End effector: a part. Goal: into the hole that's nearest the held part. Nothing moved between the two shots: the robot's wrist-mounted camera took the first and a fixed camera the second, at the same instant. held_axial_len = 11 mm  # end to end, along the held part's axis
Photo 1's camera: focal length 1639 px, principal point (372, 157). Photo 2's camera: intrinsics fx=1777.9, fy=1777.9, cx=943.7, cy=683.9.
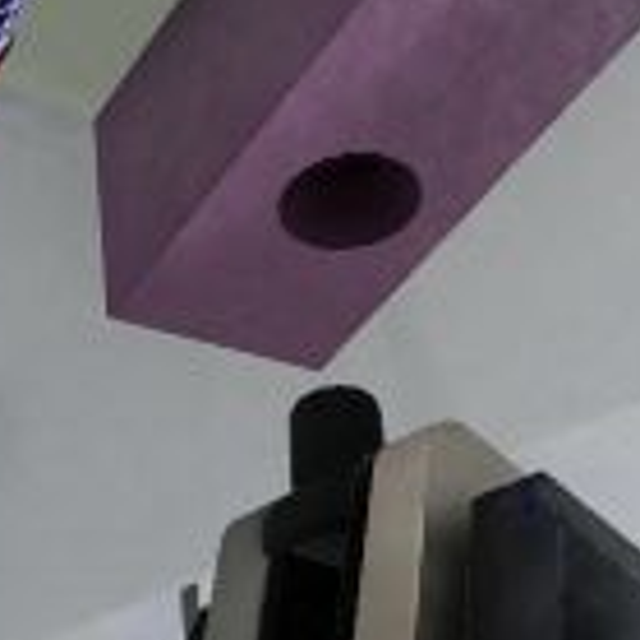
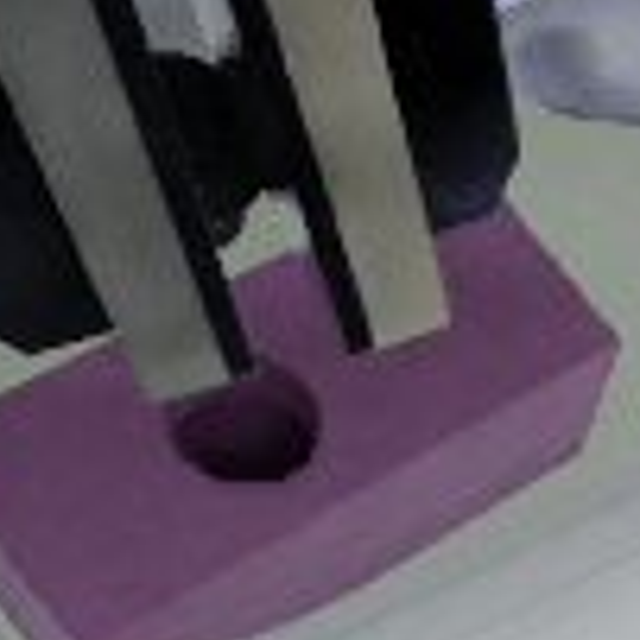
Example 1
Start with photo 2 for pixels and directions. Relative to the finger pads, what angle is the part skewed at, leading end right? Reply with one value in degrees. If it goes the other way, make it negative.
-3
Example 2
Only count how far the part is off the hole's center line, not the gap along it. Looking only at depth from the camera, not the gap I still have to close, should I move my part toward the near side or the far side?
Toward the near side.
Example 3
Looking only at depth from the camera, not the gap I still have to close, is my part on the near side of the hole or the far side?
It's on the far side.
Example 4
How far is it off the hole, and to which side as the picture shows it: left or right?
2.5 mm to the left
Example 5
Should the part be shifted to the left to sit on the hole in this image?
No
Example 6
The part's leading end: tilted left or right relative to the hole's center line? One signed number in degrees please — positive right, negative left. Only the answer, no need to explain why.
5
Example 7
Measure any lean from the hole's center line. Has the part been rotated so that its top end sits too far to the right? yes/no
no
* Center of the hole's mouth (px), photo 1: (349, 203)
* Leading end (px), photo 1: (333, 403)
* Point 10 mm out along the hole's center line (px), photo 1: (371, 307)
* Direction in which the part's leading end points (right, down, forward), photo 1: [-0.10, -0.78, 0.61]
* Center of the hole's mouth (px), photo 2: (243, 418)
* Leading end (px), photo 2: (197, 218)
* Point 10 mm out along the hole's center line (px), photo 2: (242, 355)
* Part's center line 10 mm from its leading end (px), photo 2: (177, 134)
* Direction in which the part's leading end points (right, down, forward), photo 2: [-0.26, 0.27, 0.93]
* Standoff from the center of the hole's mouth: 19.9 mm
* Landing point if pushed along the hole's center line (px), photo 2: (205, 362)
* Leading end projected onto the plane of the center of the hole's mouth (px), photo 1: (294, 180)
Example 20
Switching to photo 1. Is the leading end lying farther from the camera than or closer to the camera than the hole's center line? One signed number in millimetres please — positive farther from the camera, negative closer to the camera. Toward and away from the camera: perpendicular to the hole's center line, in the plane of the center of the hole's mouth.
-3.7
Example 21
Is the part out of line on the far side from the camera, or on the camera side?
On the camera side, 3.7 mm.
